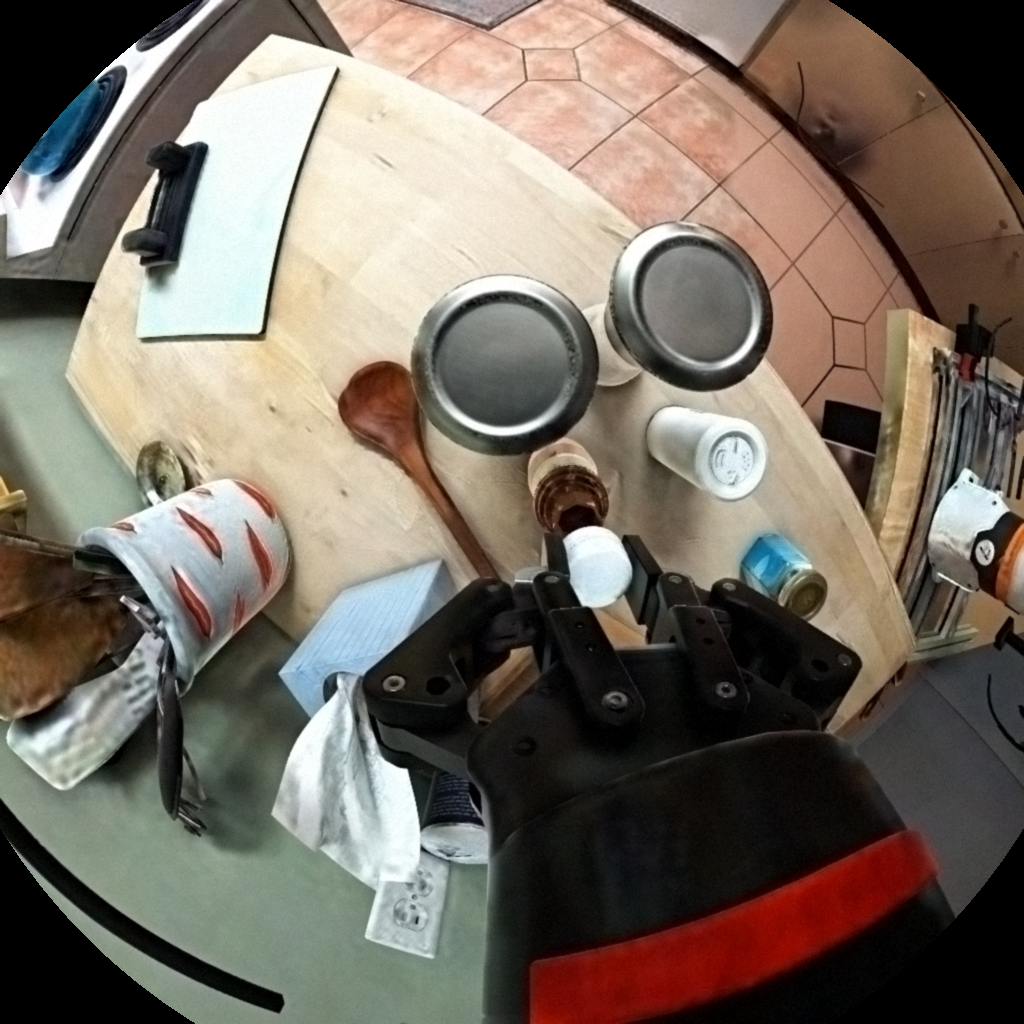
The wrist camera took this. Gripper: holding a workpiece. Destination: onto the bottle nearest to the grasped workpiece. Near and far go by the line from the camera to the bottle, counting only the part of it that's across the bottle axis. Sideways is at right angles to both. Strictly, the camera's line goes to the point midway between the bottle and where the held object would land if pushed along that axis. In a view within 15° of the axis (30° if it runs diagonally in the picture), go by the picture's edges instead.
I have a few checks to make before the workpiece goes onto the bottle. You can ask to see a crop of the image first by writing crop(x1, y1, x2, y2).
crop(520, 460, 660, 600)
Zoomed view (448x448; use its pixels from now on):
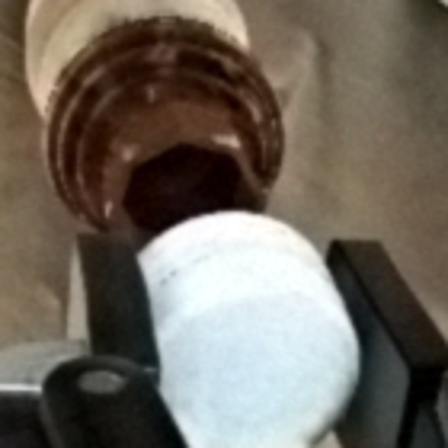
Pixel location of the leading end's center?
(223, 311)
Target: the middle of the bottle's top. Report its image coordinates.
(187, 210)
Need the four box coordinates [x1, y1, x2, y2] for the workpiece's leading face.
[113, 209, 330, 405]
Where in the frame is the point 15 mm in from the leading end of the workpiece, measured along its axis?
(243, 368)
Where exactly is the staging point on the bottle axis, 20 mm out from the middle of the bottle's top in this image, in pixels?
(203, 259)
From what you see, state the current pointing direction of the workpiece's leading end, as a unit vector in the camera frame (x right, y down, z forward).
[0.00, -0.37, 0.93]
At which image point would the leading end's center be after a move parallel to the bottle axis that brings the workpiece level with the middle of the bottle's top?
(200, 239)
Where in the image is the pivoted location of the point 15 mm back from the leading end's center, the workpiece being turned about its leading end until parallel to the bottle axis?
(239, 360)
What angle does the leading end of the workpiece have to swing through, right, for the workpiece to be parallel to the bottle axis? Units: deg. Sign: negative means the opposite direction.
0.9
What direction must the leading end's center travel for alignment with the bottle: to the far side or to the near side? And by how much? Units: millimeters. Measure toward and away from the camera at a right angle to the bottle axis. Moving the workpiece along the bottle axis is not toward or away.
5.2 mm to the near side
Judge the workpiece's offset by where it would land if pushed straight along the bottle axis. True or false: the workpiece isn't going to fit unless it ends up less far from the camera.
True
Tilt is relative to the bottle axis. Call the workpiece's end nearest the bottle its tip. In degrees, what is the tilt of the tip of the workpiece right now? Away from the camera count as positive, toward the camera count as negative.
-4.7°
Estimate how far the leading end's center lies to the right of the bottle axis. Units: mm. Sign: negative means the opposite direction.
0.4
